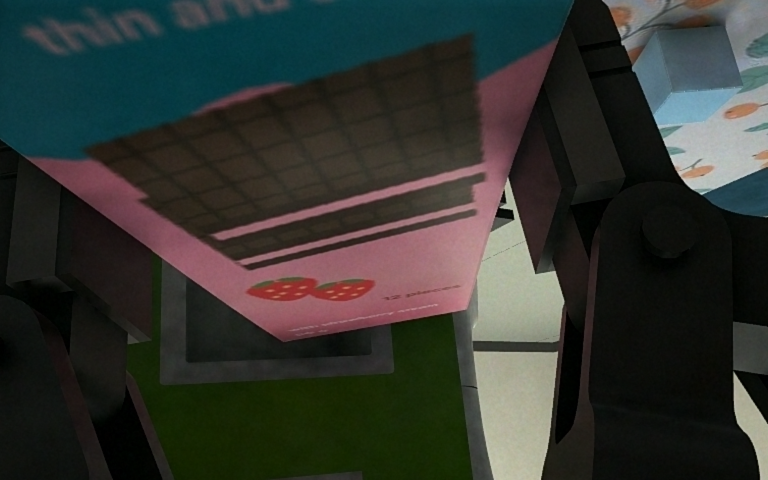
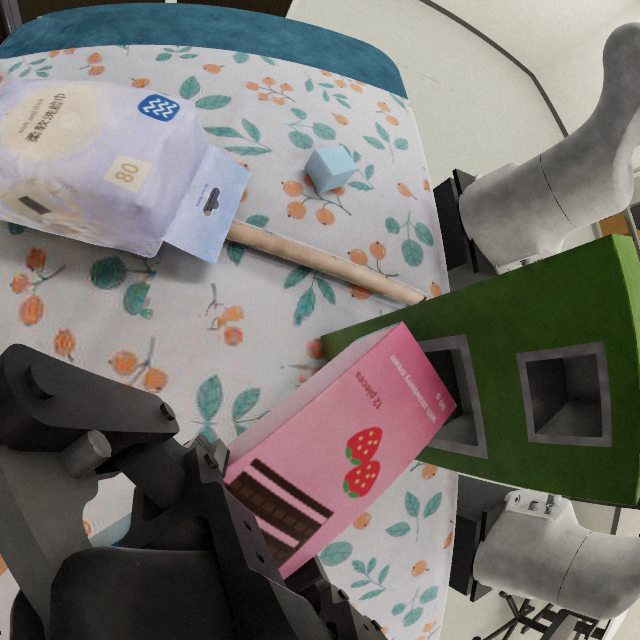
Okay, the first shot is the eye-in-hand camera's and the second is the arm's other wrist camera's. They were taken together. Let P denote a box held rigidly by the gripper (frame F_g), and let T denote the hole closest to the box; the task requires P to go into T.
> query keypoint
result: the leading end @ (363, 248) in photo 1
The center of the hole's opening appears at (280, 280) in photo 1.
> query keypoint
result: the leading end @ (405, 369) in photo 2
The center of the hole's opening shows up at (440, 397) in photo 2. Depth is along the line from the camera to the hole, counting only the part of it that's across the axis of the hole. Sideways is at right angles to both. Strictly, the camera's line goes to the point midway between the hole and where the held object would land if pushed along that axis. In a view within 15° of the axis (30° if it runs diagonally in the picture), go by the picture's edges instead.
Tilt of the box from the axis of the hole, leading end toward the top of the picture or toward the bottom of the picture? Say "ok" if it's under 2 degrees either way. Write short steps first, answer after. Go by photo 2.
Leading end at (405, 369)
50 mm back along its center line: (337, 433)
If it were straight, that would be at (318, 397)
The difference has a component of 40.1 px toward the bottom of the picture
At about 2.18 px/mm, that's 40.1 / 2.18 = 18.4 mm
Its rear end leans asin(18.4 / 50) = 22° that way, so its leading end points toward the top of the picture
Answer: Up
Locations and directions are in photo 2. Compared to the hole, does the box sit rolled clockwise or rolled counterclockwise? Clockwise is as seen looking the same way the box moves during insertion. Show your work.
Across its leading end, its midline runs from (378, 329) to (429, 406)
Matched to the hole, that would run from (380, 328) to (427, 406)
So it's rolled about 4° counterclockwise
Answer: Counterclockwise
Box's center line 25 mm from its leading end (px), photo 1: (355, 221)
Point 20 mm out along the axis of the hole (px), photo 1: (294, 259)
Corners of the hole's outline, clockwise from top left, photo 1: (185, 204), (360, 210), (373, 355), (185, 362)
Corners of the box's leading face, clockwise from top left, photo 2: (357, 338), (403, 318), (458, 404), (405, 407)
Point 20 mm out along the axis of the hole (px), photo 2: (412, 410)
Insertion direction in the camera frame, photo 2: [0.90, -0.19, 0.40]
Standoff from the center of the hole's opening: 15.5 mm
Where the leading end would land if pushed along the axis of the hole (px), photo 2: (426, 361)
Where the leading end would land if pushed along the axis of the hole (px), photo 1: (348, 265)
